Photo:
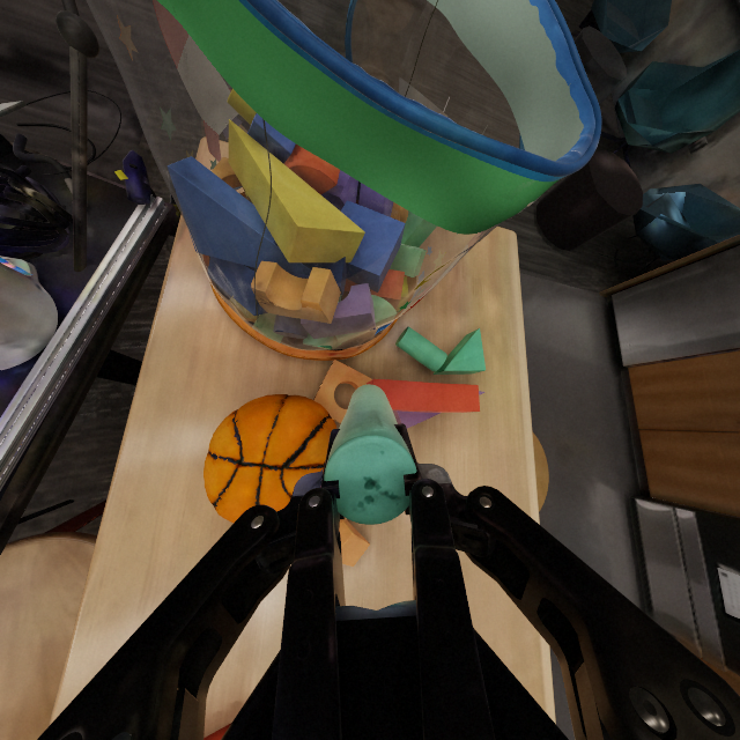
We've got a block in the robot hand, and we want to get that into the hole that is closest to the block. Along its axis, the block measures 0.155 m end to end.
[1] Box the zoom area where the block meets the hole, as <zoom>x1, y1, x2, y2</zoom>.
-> <zoom>310, 310, 480, 480</zoom>
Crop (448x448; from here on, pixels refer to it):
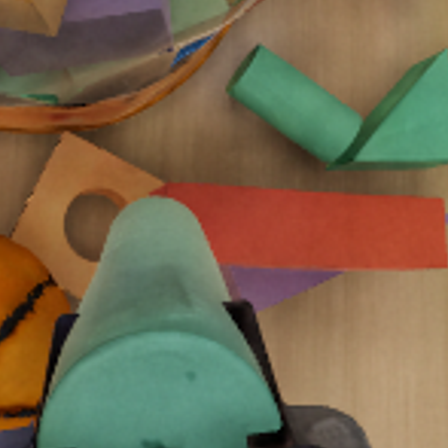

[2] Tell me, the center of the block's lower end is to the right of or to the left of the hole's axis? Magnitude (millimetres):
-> Right, 4.5 mm

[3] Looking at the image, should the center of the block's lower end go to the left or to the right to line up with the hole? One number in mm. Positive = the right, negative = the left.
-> -4.5

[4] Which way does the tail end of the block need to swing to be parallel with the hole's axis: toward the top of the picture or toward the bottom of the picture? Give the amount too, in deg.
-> Up, 15.4°

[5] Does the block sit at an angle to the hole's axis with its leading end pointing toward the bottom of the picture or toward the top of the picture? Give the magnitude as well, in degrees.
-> Up, 15.4°

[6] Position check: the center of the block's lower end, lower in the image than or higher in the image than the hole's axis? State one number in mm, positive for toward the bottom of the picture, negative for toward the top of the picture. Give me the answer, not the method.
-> 16.4

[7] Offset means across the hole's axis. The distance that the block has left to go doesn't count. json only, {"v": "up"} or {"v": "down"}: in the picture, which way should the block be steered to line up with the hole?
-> {"v": "up"}

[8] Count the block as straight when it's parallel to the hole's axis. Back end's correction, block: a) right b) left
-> a

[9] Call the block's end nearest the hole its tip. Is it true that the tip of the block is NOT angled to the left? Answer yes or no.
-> yes

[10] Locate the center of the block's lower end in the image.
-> (156, 243)

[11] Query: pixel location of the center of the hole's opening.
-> (99, 224)

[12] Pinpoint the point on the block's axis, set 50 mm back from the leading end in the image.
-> (156, 275)

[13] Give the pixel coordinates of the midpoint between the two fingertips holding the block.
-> (156, 340)

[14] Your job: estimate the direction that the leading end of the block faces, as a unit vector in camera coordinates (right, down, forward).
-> [0.00, -0.07, 1.00]

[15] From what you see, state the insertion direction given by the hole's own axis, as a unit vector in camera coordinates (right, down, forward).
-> [-0.27, 0.19, 0.94]

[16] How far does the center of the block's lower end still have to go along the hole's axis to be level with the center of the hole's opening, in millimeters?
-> Unclear when looking along the axis: roughly 70 to 106 mm. A side view would help.

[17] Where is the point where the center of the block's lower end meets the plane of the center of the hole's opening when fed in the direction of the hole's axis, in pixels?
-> (107, 256)
